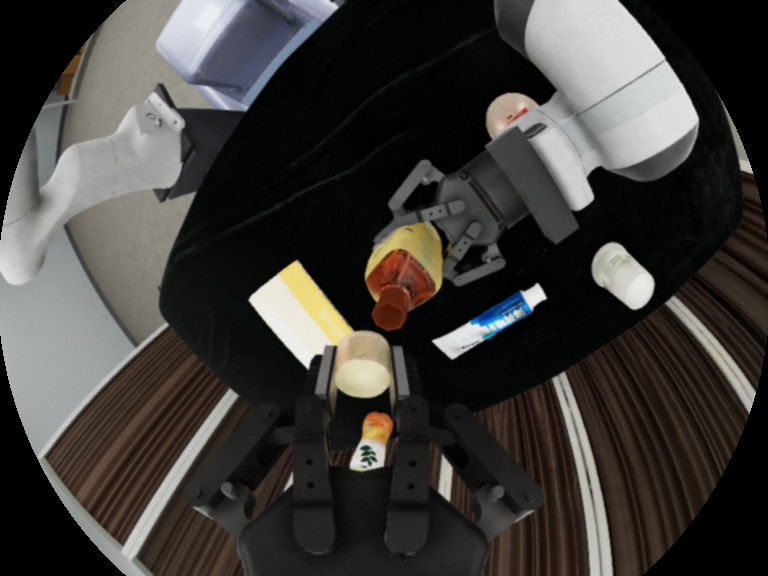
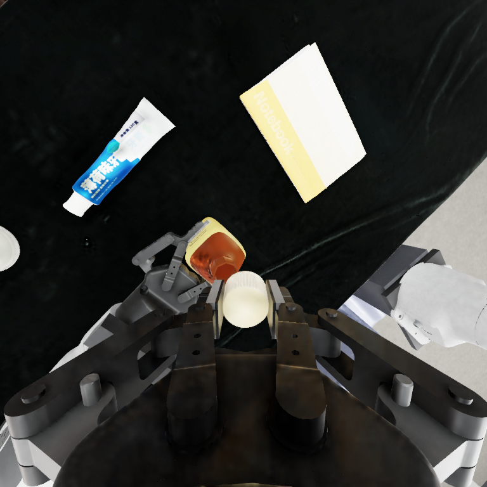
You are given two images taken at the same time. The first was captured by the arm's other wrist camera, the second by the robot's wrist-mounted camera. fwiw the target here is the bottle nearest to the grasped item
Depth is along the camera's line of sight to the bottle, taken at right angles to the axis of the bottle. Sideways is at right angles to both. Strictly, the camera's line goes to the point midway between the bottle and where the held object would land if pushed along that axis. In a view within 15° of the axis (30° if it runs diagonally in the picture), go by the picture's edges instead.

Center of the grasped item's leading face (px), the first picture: (363,350)
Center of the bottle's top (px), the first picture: (388,316)
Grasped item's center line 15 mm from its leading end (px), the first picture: (362,367)
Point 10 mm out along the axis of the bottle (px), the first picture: (385,325)
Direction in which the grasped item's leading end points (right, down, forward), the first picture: [-0.05, -0.44, 0.90]
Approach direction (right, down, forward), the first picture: [0.20, -0.47, 0.86]
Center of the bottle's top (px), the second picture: (226,275)
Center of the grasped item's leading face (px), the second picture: (245,290)
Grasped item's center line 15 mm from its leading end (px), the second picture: (245,300)
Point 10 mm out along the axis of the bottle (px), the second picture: (228,278)
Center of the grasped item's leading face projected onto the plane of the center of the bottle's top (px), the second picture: (235,273)
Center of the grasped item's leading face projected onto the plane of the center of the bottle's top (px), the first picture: (376,315)
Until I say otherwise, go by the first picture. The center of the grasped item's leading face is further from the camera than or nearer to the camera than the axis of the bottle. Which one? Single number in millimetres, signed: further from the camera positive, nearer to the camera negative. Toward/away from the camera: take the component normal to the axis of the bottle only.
2.6
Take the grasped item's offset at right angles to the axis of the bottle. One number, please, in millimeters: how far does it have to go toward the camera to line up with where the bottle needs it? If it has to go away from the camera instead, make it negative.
+2.6 mm
